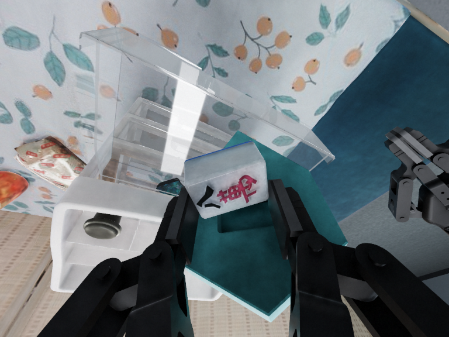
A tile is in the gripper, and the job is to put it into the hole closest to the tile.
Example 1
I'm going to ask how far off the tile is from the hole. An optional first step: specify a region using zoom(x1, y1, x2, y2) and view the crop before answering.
zoom(170, 120, 340, 290)
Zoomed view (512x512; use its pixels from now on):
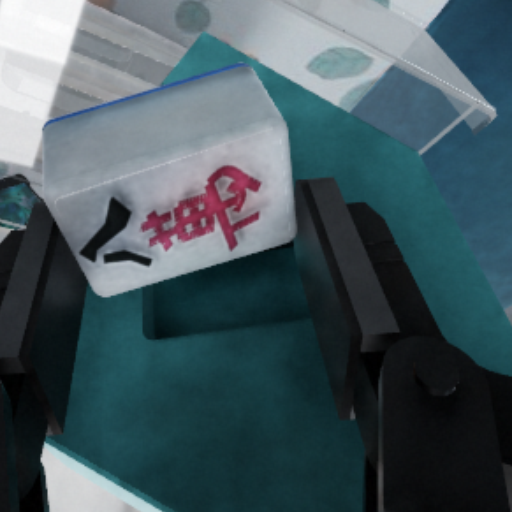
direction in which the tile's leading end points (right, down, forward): [0.22, 0.73, 0.65]
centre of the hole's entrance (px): [243, 273]
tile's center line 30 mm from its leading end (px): [157, 133]
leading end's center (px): [187, 234]

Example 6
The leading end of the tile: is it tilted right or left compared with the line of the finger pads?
right

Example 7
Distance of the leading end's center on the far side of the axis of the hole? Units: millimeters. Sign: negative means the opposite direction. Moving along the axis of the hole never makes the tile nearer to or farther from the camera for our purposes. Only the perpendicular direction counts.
+5

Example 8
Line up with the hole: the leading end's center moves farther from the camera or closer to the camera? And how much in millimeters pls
closer, 5 mm

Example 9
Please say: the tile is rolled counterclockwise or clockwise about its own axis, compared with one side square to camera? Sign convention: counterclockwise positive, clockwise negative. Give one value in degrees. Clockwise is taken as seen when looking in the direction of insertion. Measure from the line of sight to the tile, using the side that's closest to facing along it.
0
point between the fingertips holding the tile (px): [186, 238]
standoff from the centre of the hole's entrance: 13 mm
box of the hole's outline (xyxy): [141, 211, 369, 341]

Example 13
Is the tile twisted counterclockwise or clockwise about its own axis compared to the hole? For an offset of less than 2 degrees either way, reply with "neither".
counterclockwise

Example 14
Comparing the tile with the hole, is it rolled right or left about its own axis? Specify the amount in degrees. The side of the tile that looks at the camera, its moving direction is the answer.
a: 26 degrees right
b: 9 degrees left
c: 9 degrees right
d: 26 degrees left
c
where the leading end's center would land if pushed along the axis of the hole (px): [198, 267]

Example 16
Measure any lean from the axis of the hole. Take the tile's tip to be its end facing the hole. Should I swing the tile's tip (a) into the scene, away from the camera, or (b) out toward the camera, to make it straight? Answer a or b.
a

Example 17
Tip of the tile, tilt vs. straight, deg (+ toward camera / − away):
2°
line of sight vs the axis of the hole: 32 degrees

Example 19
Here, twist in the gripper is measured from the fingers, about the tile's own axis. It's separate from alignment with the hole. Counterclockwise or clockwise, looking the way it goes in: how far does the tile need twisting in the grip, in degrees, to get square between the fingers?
clockwise, 11 degrees

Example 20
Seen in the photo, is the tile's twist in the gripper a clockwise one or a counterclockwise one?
It's a counterclockwise twist.
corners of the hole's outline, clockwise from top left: [141, 243], [335, 211], [369, 310], [142, 341]
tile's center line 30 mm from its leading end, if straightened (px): [157, 138]
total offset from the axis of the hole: 11 mm
